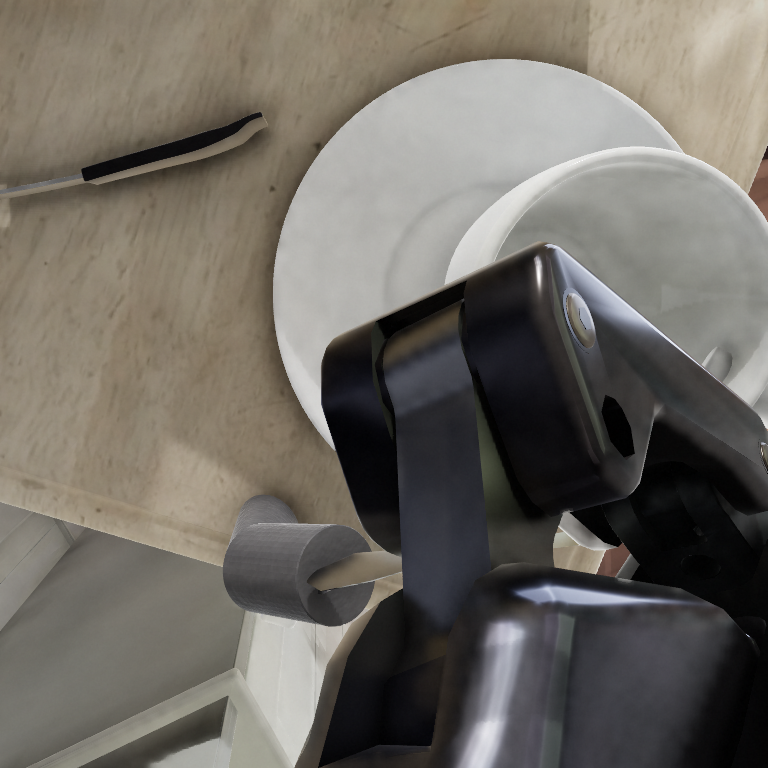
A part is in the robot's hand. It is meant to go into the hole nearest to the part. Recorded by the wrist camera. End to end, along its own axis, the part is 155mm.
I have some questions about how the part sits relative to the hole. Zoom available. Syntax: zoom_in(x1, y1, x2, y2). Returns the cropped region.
zoom_in(210, 440, 460, 690)
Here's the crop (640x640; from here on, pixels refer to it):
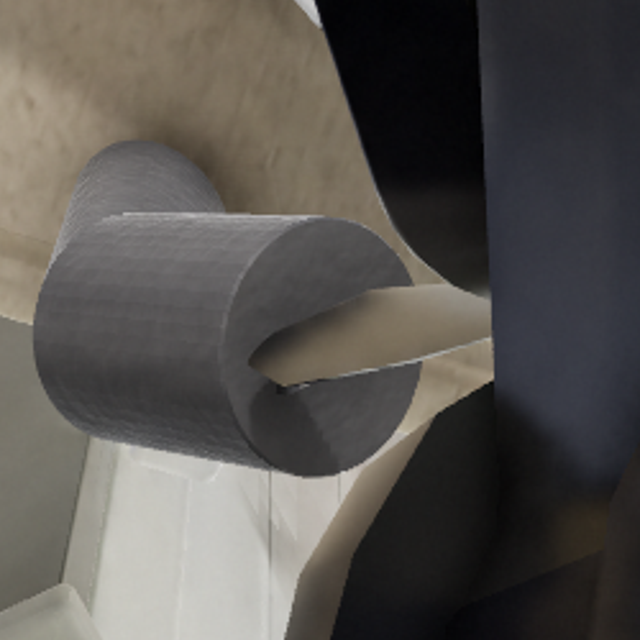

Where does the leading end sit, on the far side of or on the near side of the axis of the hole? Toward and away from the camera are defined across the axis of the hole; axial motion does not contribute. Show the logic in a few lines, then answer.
Leading end at (266,346), hole at (327,346)
Gap along the axis ≈ 3.4 mm
Pushed straight in, it lands at (251,345)
Its miss has a component of 76.1 px to the near side
Scale that way ≈ 6.21 px/mm
Offset = 76.1 / 6.21 = 12.3 mm
So: near side

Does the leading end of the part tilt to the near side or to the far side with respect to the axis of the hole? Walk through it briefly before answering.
Leading end at (266,346)
30 mm back along its center line: (403,327)
If it were straight, that would be at (416,363)
The difference has a component of 14.9 px to the near side
At about 6.68 px/mm, that's 14.9 / 6.68 = 2.2 mm
Its tail end leans asin(2.2 / 30) = 4° that way, so its leading end points to the far side
So: far side

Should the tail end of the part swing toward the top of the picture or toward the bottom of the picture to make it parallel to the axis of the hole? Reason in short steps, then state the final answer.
Leading end at (266,346)
30 mm back along its center line: (403,327)
If it were straight, that would be at (416,363)
The difference has a component of 34.3 px toward the top of the picture
At about 8.9 px/mm, that's 34.3 / 8.9 = 3.9 mm
Its tail end leans asin(3.9 / 30) = 7° that way, so its leading end points toward the bottom of the picture
So: down
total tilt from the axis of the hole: 9°
